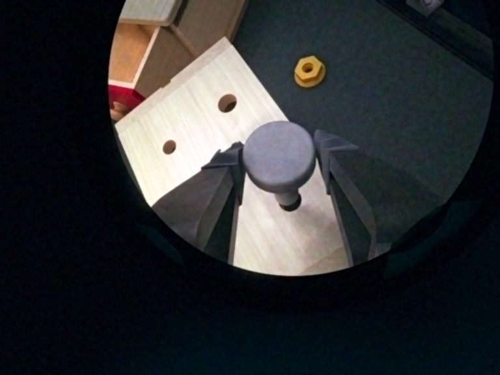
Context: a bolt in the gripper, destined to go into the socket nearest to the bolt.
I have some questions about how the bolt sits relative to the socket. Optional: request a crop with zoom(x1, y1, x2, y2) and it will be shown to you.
zoom(230, 130, 340, 240)
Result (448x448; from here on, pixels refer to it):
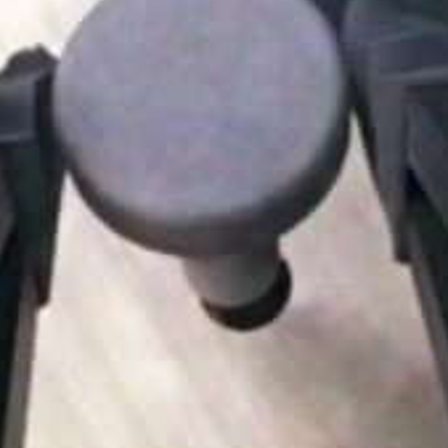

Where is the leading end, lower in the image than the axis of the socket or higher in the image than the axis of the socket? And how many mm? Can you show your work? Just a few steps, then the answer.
Leading end at (231, 261), socket at (244, 284)
Gap along the axis ≈ 19.1 mm
Pushed straight in, it lands at (260, 289)
Its miss has a component of 6.8 px down in the image
Scale that way ≈ 6.0 px/mm
Offset = 6.8 / 6.0 = 1.1 mm
=> lower, 1.1 mm

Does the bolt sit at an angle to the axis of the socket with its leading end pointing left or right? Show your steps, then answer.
Leading end at (231, 261)
50 mm back along its center line: (200, 104)
If it were straight, that would be at (121, 159)
The difference has a component of 77.2 px right
At about 8.41 px/mm, that's 77.2 / 8.41 = 9.2 mm
Its back end leans asin(9.2 / 50) = 11° that way, so its leading end points left
=> left

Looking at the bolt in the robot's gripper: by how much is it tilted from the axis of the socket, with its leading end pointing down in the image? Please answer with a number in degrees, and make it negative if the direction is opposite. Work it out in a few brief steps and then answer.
Leading end at (231, 261)
50 mm back along its center line: (200, 104)
If it were straight, that would be at (121, 159)
The difference has a component of 48.1 px up in the image
At about 8.22 px/mm, that's 48.1 / 8.22 = 5.9 mm
Its back end leans asin(5.9 / 50) = 7° that way, so its leading end points down in the image
=> 7

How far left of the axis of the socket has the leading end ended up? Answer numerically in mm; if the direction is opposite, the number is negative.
-2.7

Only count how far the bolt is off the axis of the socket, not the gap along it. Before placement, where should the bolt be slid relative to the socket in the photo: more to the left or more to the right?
It should be slid more to the left.
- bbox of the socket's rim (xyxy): [198, 238, 291, 331]
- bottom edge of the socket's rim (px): (246, 331)
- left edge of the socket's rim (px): (197, 288)
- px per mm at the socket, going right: 6.0
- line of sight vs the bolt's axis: 21 degrees
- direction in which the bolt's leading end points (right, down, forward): [0.17, 0.38, 0.91]
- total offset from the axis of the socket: 2.9 mm
